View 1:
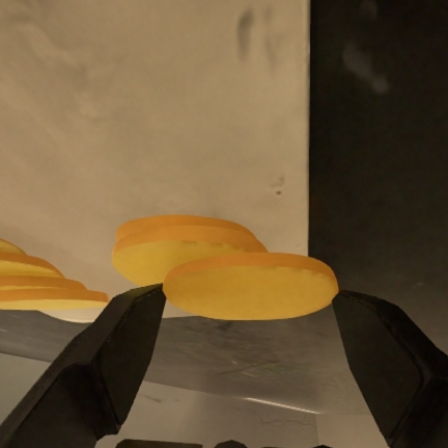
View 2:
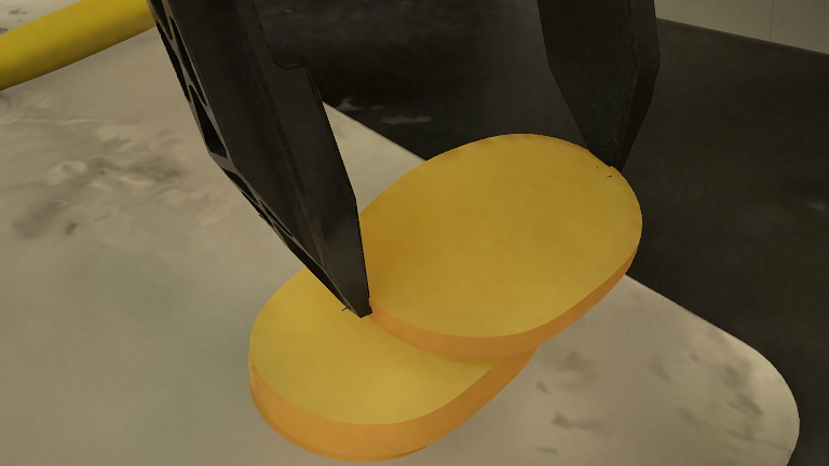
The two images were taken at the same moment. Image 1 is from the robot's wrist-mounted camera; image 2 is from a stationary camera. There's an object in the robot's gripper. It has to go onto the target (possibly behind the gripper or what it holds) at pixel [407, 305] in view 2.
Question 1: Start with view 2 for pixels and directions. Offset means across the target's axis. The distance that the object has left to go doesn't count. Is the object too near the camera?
No
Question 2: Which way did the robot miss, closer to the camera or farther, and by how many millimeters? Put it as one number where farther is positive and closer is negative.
+17 mm
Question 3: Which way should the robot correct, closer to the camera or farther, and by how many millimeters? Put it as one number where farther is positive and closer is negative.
-17 mm
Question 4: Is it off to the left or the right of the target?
right
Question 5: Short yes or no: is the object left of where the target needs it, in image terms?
No
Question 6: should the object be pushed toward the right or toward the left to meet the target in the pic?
toward the left
